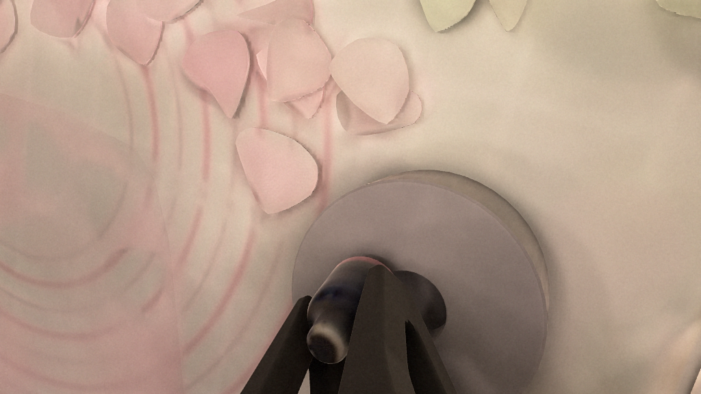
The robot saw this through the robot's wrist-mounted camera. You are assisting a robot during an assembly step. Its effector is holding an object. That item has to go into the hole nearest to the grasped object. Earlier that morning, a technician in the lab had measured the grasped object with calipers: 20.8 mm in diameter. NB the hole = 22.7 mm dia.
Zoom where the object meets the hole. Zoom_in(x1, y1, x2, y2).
zoom_in(250, 170, 470, 390)
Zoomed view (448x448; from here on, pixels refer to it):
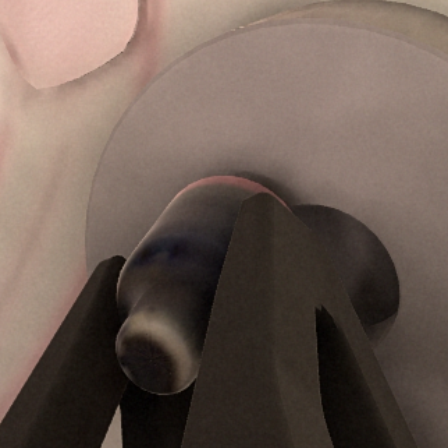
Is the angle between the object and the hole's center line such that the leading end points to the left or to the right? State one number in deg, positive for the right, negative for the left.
-5
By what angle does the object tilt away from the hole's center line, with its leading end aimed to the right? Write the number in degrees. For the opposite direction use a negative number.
-5
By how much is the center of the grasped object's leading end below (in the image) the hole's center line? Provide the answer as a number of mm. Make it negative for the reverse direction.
-5.2
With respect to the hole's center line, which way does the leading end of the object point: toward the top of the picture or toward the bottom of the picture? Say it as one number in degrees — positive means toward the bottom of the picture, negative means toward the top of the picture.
-3
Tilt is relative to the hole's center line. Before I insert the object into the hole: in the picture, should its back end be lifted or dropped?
Lifted
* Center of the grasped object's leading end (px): (232, 246)
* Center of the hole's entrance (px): (317, 284)
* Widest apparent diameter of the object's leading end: 153 px
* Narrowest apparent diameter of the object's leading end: 134 px
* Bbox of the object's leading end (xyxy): [161, 174, 307, 317]
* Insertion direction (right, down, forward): [0.39, -0.15, 0.91]
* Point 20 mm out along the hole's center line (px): (269, 345)
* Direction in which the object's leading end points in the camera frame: [0.30, -0.21, 0.93]
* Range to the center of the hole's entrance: 14.3 cm
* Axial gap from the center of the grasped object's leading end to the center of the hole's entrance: 3.9 mm
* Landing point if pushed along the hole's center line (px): (242, 237)
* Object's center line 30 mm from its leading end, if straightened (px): (134, 335)
